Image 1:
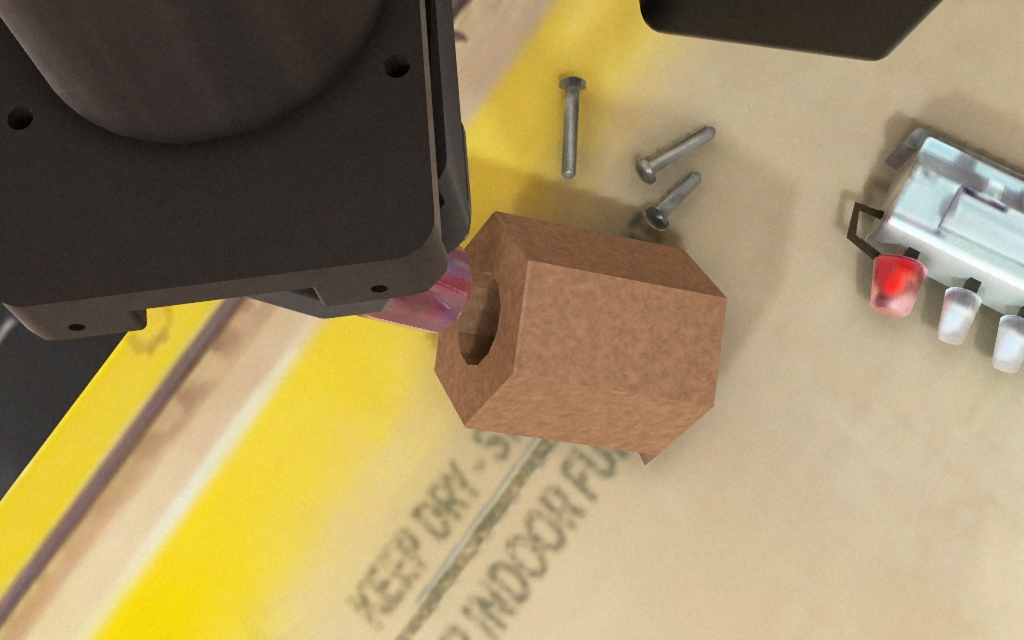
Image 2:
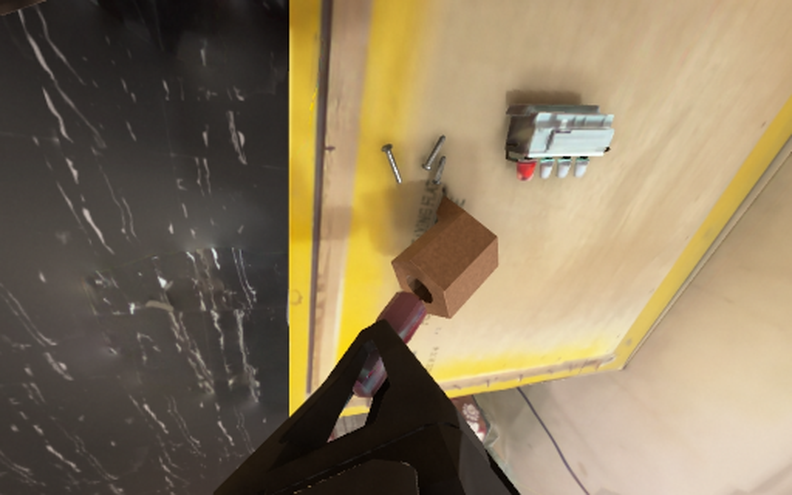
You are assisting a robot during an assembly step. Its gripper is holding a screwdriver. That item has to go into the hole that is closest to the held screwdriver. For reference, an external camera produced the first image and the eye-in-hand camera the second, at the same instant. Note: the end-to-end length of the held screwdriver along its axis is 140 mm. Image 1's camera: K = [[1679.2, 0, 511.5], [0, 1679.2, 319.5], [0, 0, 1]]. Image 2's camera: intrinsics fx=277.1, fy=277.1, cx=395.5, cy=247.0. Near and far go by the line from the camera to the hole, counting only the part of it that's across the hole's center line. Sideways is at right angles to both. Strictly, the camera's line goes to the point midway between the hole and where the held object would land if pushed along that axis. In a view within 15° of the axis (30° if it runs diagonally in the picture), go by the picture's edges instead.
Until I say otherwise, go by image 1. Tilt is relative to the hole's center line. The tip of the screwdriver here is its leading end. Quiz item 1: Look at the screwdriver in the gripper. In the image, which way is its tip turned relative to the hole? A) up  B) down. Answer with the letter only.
B
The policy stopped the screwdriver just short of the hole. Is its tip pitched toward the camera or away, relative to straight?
Its tip is pitched away from the camera.
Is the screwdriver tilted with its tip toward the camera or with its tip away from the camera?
It's tilted 13° with its tip away from the camera.
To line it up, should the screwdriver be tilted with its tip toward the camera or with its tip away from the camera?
Tilt it 13° with its tip toward the camera.
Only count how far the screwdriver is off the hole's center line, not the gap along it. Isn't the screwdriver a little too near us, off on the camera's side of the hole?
Yes
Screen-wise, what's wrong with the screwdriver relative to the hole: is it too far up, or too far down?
It's too far up on the screen.
